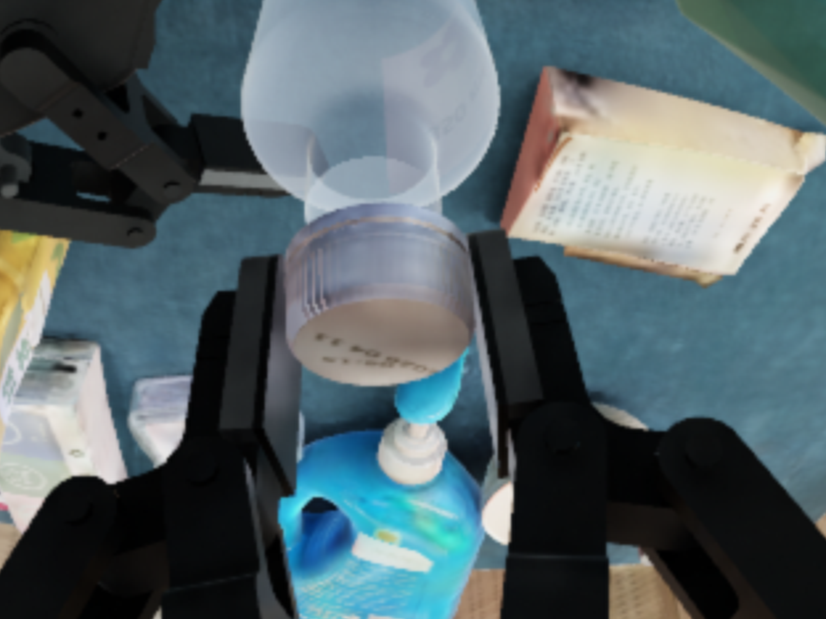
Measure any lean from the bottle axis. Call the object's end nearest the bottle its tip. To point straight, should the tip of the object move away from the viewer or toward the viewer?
away

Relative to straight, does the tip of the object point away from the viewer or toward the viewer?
toward

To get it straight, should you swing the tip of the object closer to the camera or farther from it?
farther

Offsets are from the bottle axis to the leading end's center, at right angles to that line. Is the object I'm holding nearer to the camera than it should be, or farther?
It's farther than it should be.

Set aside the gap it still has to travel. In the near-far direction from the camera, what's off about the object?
It's too far from the camera.
